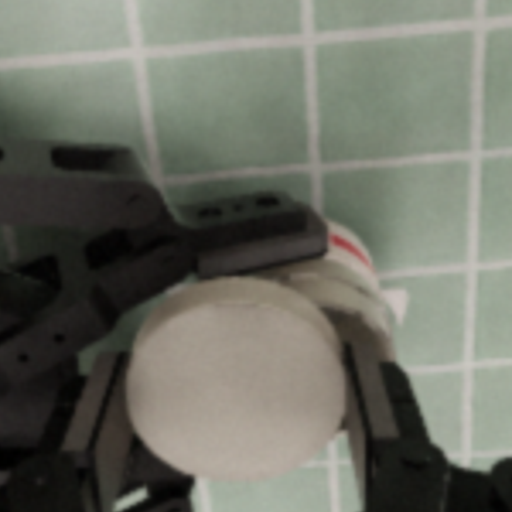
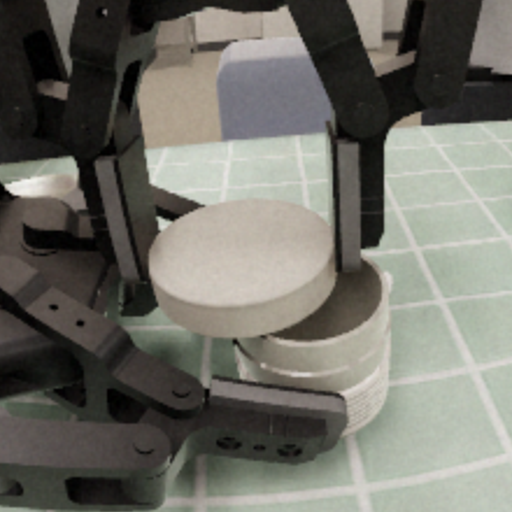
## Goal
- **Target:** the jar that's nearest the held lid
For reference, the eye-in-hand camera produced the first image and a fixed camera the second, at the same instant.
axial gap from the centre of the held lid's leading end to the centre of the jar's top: 1.8 mm
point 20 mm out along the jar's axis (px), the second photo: (303, 228)
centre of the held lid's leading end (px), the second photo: (244, 275)
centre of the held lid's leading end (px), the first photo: (237, 367)

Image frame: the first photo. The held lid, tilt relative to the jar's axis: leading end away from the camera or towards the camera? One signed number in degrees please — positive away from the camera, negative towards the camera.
1

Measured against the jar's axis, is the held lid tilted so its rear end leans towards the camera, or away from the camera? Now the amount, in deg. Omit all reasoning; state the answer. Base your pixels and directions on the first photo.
towards, 1 degree
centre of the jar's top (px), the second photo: (307, 287)
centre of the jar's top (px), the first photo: (308, 375)
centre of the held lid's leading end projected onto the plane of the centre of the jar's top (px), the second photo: (245, 280)
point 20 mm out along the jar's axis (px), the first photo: (316, 433)

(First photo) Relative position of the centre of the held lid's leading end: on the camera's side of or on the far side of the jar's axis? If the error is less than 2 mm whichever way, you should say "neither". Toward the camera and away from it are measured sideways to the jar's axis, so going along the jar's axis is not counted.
camera's side

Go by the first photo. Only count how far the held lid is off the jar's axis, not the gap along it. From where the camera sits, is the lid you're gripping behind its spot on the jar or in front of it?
In front
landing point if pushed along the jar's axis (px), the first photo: (237, 363)

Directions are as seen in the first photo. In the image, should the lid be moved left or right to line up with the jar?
Right
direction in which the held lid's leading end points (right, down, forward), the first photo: [-0.01, -0.36, 0.93]
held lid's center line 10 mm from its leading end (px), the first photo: (236, 394)
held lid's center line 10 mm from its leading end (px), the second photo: (240, 246)
